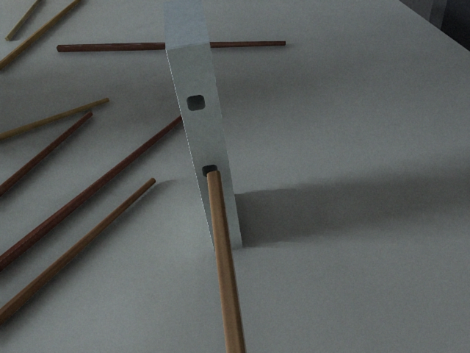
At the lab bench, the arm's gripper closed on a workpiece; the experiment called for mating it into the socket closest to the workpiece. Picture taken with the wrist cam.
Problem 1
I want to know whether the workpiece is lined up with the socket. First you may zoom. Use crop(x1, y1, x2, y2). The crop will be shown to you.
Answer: crop(160, 130, 260, 230)
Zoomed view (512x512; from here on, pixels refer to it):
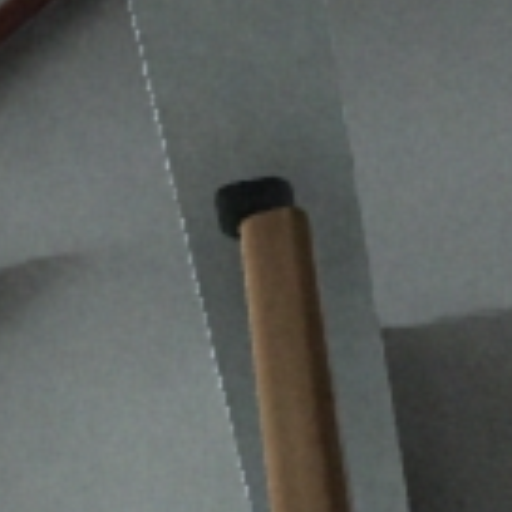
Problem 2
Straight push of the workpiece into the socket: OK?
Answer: No. Turn the workpiece 6° clockwise, as seen from its tail end. Shift the workpiece 1.8 mm left and 3.5 mm away from the camera. Then push it straight in.
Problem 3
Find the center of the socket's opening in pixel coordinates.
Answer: (256, 208)
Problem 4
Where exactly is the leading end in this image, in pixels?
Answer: (277, 229)
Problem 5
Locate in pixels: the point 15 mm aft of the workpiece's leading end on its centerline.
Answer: (291, 342)
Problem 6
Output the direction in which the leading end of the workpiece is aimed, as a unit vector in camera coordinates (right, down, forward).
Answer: [-0.12, -0.70, 0.71]
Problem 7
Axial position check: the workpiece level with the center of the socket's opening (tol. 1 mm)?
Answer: No
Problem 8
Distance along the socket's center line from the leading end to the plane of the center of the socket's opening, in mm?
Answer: 7.1 mm
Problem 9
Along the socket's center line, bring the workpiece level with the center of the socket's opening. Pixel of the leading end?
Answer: (270, 180)
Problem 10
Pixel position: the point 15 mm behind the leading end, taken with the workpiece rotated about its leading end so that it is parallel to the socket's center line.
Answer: (293, 340)
